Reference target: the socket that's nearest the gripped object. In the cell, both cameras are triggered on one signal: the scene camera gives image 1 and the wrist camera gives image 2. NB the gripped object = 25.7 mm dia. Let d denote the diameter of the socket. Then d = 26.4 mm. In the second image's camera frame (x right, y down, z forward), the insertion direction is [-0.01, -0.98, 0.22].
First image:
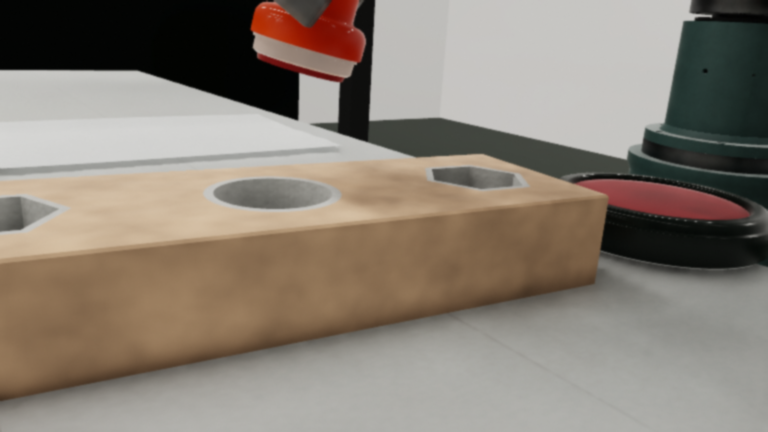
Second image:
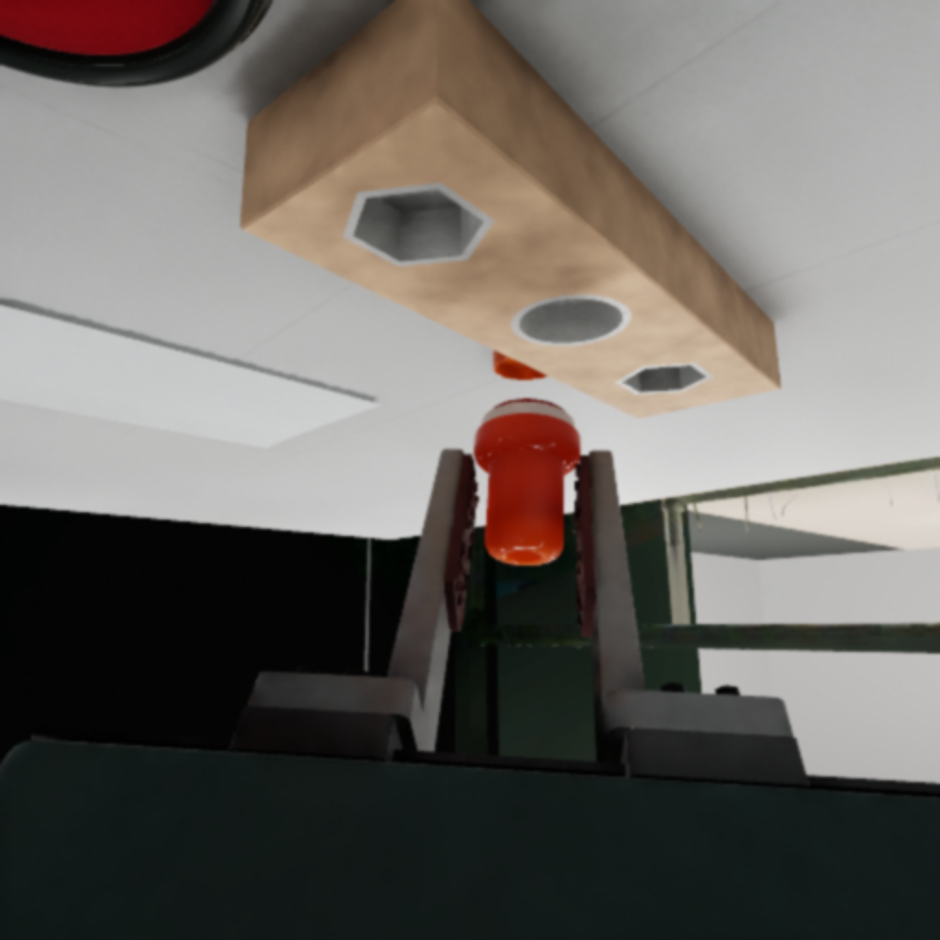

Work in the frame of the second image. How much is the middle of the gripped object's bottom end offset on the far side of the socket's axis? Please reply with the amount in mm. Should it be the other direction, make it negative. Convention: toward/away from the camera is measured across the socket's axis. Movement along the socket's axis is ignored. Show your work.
The second image: leading end at (527,419), socket at (570,322)
The first image: leading end at (300,69), socket at (273,192)
Let g be the gap along the axis, d the offset away from the second image's camera, and s the offset to the right in the second image
s ≈ -11.5 mm
In the second image it looks 22.6 mm out along the axis: 0.91 g + 0.41 d + 0.01 s = 22.6
In the first image it looks 5.9 mm across the axis (right is positive): -0.97 d - 0.23 s = 5.9
Solving: g = 26.5 mm, d = -3.4 mm
Answer: -3.4
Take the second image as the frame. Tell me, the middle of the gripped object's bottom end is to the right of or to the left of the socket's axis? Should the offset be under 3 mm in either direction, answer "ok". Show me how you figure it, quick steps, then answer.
Leading end at (527,419), socket at (570,322)
Gap along the axis ≈ 26.6 mm
Pushed straight in, it lands at (525,319)
Its miss has a component of 45.1 px left
Scale that way ≈ 3.93 px/mm
Offset = 45.1 / 3.93 = 11.5 mm
Answer: Left
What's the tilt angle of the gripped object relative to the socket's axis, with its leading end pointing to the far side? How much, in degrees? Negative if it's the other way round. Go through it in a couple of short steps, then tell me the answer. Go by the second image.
If it were straight, the gripped object would be seen about 73° from end-on
It's seen about 61° from end-on
Its back end leans 73 - 61 = 12° to the near side, so its leading end points to the far side
Answer: 12
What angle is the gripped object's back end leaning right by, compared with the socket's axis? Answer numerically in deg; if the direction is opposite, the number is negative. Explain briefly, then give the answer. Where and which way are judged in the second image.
Leading end at (527,419)
30 mm back along its center line: (524,534)
If it were straight, that would be at (531,541)
The difference has a component of 5.6 px left
At about 4.31 px/mm, that's 5.6 / 4.31 = 1.3 mm
Its back end leans asin(1.3 / 30) = 2° that way, so its leading end points right
Answer: -2
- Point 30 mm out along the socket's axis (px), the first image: (274,55)
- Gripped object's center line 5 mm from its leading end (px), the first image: (305,48)
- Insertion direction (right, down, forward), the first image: [-0.06, 0.96, 0.29]
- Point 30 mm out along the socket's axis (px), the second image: (575,434)
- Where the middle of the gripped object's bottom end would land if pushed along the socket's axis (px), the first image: (298,181)
